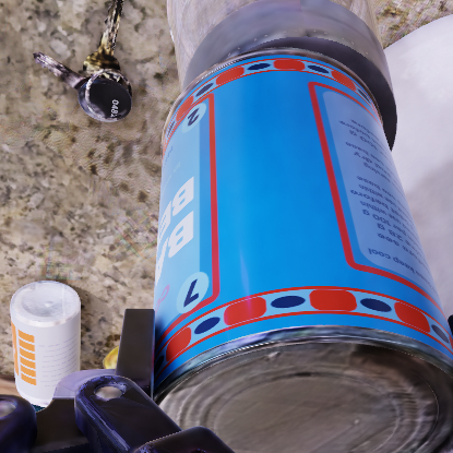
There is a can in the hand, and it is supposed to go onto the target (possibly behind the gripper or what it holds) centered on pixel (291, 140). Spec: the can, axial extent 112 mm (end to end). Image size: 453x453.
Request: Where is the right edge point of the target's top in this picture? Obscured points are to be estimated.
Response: [398, 120]
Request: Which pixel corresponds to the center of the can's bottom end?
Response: [270, 149]
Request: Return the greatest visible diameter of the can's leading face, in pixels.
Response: 223 px
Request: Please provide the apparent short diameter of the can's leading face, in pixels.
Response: 181 px
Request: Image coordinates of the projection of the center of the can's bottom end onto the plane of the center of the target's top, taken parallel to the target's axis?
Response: [269, 142]
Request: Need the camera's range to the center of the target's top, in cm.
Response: 23.7 cm
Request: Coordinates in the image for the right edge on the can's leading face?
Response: [382, 129]
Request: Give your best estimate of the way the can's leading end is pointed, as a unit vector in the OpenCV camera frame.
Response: [0.02, -0.73, 0.68]
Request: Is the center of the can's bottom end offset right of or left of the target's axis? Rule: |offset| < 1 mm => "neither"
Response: left
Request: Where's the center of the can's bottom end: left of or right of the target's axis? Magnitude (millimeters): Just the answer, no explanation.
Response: left, 8 mm
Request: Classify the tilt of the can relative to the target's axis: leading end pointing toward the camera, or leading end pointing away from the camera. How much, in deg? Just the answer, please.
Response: toward, 6 degrees
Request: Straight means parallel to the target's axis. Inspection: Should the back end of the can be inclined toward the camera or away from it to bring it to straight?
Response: The back end should be inclined 6° toward the camera.
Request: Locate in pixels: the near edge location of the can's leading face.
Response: [252, 49]
